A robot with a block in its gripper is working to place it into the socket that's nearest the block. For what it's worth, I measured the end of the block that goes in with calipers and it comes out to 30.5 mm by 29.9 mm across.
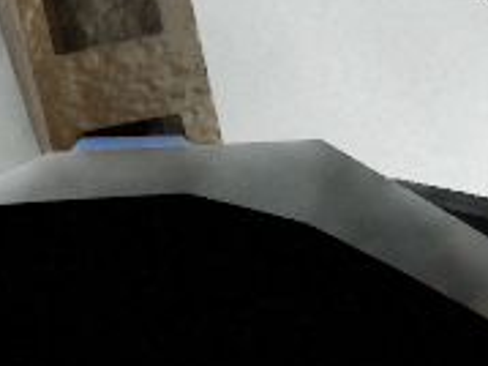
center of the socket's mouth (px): (139, 176)
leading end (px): (134, 190)
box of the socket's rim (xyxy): [73, 110, 205, 238]
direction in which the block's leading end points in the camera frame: [-0.03, -0.10, 0.99]
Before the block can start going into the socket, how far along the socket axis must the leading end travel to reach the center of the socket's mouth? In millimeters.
Unclear when looking along the axis: probably 14 to 38 mm. A side view would help.
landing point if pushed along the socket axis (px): (141, 171)
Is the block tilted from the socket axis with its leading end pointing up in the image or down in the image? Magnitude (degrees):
Hard to tell from this view: probably between 4.0 degrees up and 25.0 degrees down. I'd look again from closer, or from another side.
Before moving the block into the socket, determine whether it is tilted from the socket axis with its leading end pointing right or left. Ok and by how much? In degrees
Unclear from this view: somewhere between 13.0 degrees left and 16.0 degrees right. A closer look or another angle would help.
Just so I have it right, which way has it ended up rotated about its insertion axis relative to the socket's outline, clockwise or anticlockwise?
Clockwise
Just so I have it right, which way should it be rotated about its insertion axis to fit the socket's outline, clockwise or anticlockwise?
Anticlockwise
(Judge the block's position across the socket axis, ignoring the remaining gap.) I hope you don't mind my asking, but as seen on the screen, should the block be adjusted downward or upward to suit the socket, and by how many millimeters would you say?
Downward, 1.6 mm
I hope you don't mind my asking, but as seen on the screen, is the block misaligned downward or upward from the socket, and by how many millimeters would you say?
Upward, 1.6 mm
